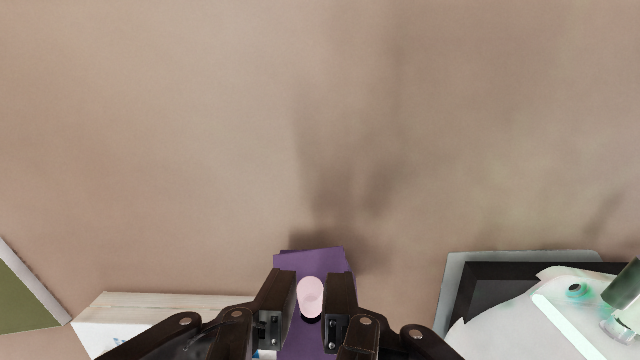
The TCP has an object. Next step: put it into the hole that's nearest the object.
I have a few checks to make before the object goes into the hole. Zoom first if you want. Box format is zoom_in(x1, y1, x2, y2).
zoom_in(260, 250, 360, 350)
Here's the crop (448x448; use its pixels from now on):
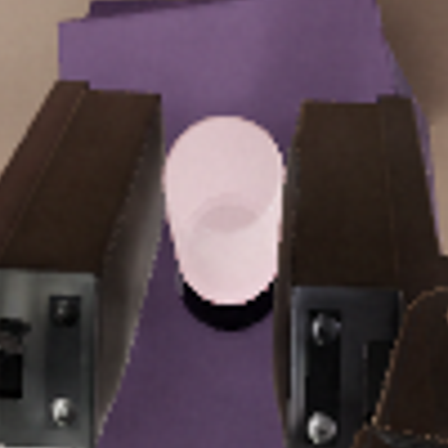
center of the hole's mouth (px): (230, 270)
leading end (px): (229, 247)
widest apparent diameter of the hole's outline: 119 px
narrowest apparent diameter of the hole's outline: 110 px
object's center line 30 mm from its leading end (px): (224, 180)
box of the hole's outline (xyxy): [175, 212, 286, 331]
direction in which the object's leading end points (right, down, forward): [0.00, 0.65, 0.76]
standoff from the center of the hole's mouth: 2 mm
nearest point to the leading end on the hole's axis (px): (230, 265)
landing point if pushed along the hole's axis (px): (229, 252)
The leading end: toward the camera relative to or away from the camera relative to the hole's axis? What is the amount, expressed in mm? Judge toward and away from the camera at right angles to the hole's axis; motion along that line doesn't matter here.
away, 2 mm
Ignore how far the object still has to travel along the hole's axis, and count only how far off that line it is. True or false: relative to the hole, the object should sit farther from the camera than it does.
False
